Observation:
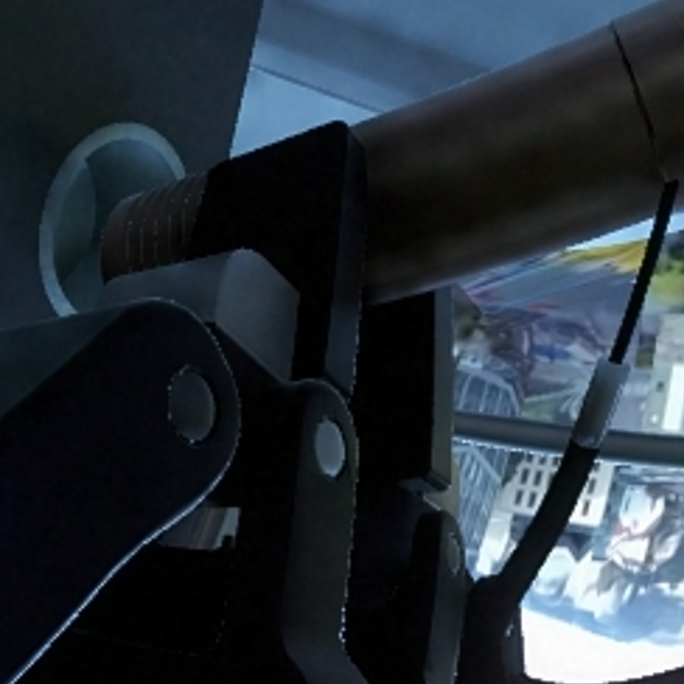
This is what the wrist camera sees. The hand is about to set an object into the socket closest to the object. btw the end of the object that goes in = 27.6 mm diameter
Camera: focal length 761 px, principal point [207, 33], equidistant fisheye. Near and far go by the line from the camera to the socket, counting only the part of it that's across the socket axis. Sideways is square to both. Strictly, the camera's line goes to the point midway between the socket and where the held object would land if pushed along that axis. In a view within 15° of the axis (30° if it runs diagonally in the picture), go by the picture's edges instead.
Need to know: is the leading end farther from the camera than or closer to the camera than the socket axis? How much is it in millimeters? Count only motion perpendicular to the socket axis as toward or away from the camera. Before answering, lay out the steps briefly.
Leading end at [155, 275], socket at [123, 232]
Gap along the axis ≈ 5.3 mm
Pushed straight in, it lands at [131, 270]
Its miss has a component of 15.8 px farther from the camera
Scale that way ≈ 3.98 px/mm
Offset = 15.8 / 3.98 = 4.0 mm
=> Farther, 4.0 mm
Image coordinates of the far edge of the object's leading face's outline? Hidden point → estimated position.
[204, 283]
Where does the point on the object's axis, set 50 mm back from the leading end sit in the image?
[444, 189]
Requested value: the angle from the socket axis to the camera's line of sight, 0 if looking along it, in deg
48°
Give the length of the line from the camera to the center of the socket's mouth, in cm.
12.8 cm
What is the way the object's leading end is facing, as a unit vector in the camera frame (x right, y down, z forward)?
[-0.81, 0.38, 0.46]
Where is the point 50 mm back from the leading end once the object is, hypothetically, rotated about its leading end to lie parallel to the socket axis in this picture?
[449, 329]
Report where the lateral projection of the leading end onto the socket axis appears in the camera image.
[147, 237]
